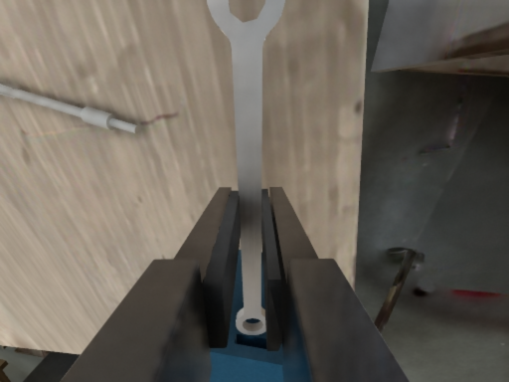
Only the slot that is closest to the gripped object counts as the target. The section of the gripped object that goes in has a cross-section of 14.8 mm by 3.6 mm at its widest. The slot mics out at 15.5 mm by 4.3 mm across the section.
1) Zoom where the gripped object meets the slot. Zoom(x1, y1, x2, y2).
zoom(190, 240, 310, 360)
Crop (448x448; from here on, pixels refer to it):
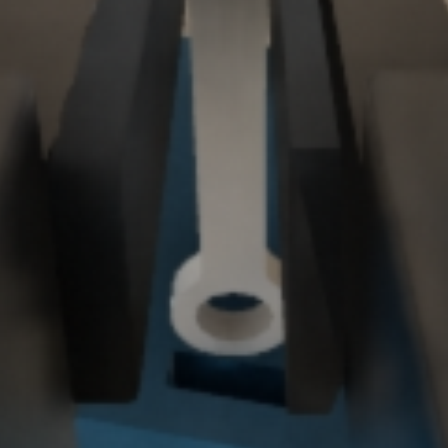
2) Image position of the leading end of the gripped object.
[235, 340]
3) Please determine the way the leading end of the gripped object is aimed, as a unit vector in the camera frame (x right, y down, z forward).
[0.01, 0.90, 0.44]
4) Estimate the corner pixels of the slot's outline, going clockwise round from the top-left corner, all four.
[172, 350], [296, 371], [292, 408], [164, 386]
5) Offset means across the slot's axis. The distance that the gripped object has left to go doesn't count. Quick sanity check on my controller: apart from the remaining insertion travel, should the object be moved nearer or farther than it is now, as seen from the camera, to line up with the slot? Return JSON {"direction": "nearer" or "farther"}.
{"direction": "nearer"}
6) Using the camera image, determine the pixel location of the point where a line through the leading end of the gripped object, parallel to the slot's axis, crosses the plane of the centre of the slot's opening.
[235, 355]
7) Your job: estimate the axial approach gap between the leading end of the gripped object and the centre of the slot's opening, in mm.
2.8 mm
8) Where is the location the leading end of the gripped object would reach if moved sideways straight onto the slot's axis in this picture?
[231, 364]
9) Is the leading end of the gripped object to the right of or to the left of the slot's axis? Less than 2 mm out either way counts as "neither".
neither
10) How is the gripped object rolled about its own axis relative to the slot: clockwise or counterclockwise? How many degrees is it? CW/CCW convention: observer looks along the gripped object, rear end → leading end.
counterclockwise, 9°
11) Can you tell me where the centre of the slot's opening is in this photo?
[231, 378]
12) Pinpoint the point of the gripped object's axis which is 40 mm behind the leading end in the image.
[228, 97]
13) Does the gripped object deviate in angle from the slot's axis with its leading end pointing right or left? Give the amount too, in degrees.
right, 1°
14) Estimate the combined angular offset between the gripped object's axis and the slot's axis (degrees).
1°
